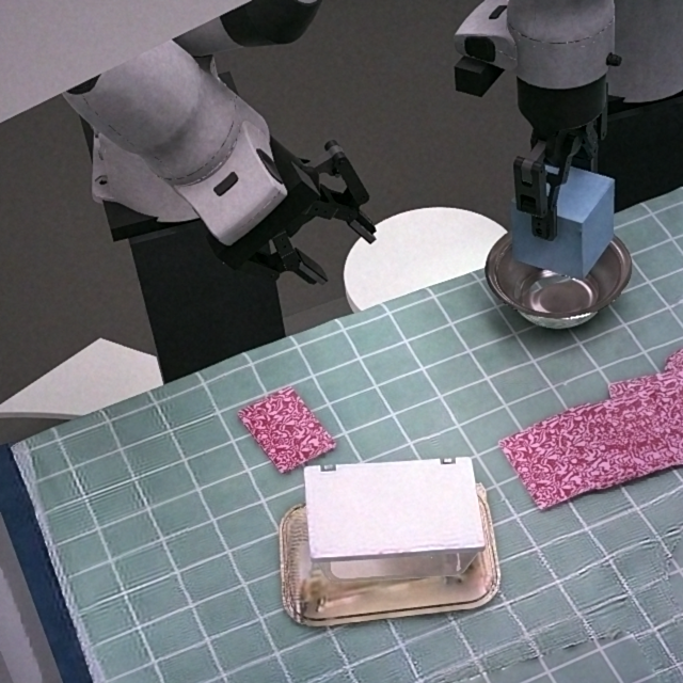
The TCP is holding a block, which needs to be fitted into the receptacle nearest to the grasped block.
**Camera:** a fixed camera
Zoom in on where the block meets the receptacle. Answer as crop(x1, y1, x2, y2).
crop(423, 70, 683, 330)
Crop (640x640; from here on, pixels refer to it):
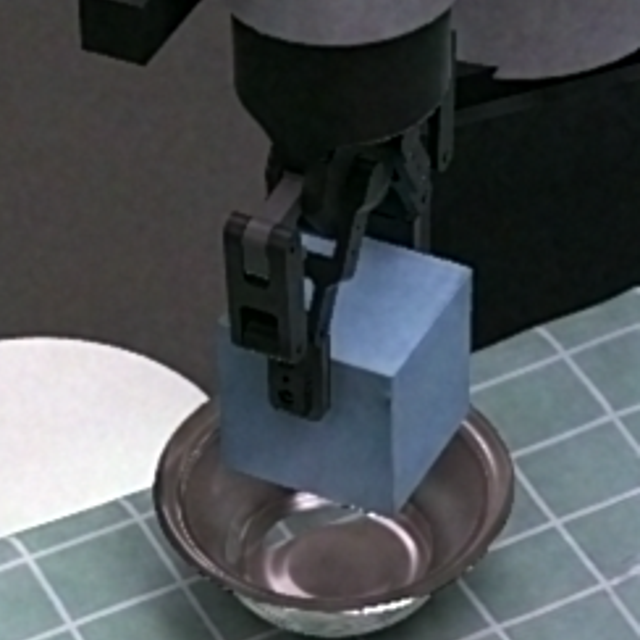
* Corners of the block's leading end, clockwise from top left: (301, 358), (472, 410), (392, 521), (219, 466)

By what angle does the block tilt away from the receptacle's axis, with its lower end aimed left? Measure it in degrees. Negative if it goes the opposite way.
1

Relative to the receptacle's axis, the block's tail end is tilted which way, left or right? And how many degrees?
Right, 1 deg
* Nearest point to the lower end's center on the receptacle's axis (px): (331, 435)
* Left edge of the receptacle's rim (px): (158, 488)
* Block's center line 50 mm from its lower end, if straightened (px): (344, 339)
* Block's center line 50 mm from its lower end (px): (346, 334)

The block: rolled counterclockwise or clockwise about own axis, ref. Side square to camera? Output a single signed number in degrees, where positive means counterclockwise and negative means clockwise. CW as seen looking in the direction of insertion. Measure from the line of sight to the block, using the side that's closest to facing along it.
-26
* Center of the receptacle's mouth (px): (332, 484)

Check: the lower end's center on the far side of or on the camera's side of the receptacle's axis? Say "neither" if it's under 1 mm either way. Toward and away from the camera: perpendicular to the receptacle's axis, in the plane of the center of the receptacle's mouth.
Camera's side
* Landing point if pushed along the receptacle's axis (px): (347, 488)
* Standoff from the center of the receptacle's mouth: 26 mm
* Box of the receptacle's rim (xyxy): [158, 367, 509, 609]
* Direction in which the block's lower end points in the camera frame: [0.08, 0.72, 0.69]
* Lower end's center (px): (346, 438)
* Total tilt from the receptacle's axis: 3 deg
